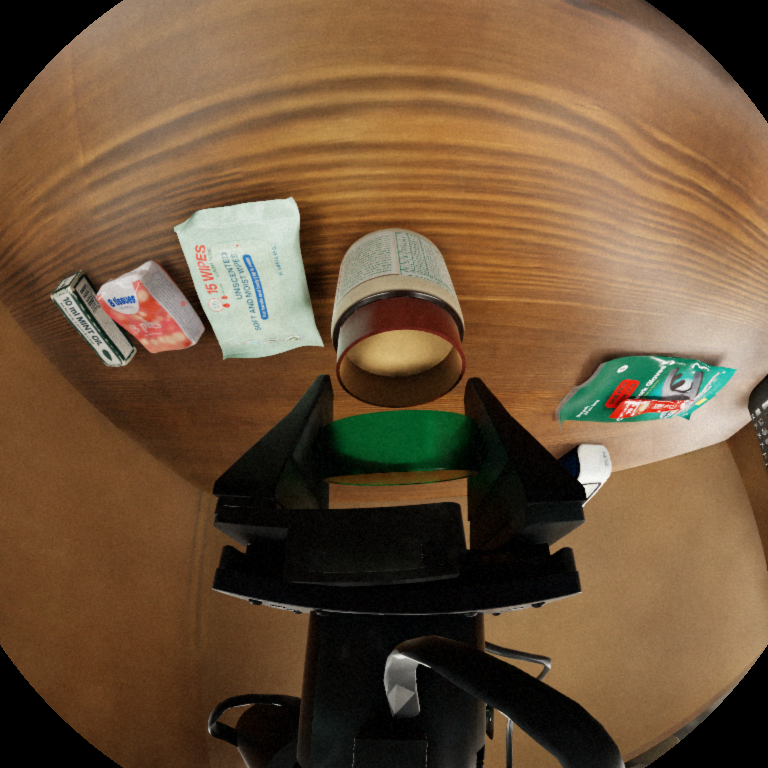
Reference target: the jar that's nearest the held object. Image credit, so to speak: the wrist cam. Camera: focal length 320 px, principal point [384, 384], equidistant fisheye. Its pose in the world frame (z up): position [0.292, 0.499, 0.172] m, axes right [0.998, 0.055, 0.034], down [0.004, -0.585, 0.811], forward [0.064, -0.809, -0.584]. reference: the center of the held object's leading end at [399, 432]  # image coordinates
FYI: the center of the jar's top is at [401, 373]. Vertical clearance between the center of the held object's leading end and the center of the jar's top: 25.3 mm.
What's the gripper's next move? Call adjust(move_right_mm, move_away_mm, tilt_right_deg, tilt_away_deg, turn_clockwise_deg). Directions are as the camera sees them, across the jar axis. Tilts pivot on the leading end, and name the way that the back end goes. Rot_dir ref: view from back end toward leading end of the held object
adjust(2.8, -8.5, 1, -14, 0)
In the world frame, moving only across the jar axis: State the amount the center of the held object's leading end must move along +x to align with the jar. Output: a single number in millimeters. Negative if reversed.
1.6
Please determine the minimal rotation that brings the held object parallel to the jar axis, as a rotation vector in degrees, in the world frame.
[-14, -1, 0]
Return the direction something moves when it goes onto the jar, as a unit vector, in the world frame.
[0.00, 0.00, -1.00]
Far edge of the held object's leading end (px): [401, 447]
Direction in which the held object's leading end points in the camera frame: [-0.03, -0.93, 0.38]
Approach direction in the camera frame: [-0.03, -0.81, 0.58]
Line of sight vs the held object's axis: 76.8°
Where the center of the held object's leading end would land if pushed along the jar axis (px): [396, 385]
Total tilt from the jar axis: 13.6°
